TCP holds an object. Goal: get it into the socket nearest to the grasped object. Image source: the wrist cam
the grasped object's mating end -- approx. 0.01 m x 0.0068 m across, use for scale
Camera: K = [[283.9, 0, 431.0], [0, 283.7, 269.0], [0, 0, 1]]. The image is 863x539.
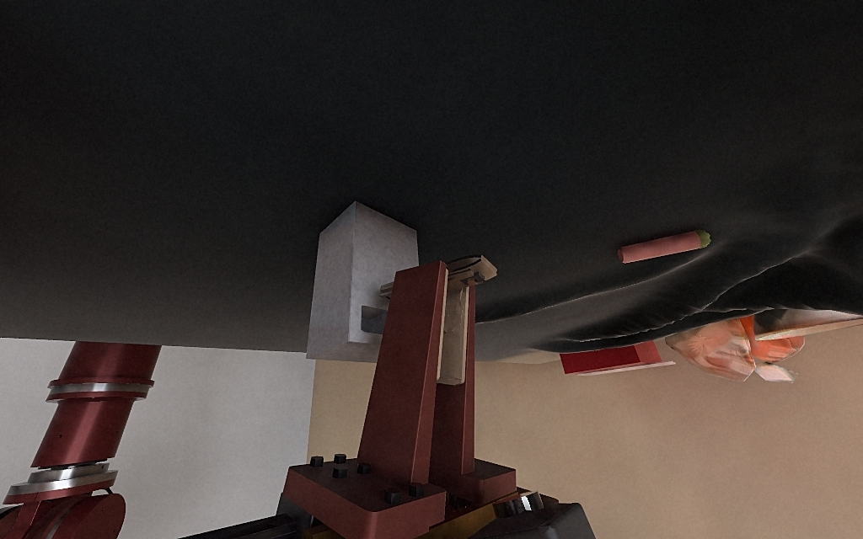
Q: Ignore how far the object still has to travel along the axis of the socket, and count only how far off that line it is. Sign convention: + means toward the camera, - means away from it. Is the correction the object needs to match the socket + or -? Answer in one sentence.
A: The correction is +.
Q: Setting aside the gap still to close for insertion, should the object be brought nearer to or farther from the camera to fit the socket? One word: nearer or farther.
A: nearer
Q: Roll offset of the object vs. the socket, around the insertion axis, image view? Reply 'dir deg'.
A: cw 10
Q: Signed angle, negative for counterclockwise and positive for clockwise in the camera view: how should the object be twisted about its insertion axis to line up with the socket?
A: -10°
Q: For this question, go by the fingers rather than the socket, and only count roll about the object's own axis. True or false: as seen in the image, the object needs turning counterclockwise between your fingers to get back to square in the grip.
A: True
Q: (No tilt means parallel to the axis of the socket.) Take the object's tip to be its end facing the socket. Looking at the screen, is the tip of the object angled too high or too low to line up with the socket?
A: Too high
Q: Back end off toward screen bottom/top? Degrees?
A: Toward screen bottom, 9°
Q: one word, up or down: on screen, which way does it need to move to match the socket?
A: down
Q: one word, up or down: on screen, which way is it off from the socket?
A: up
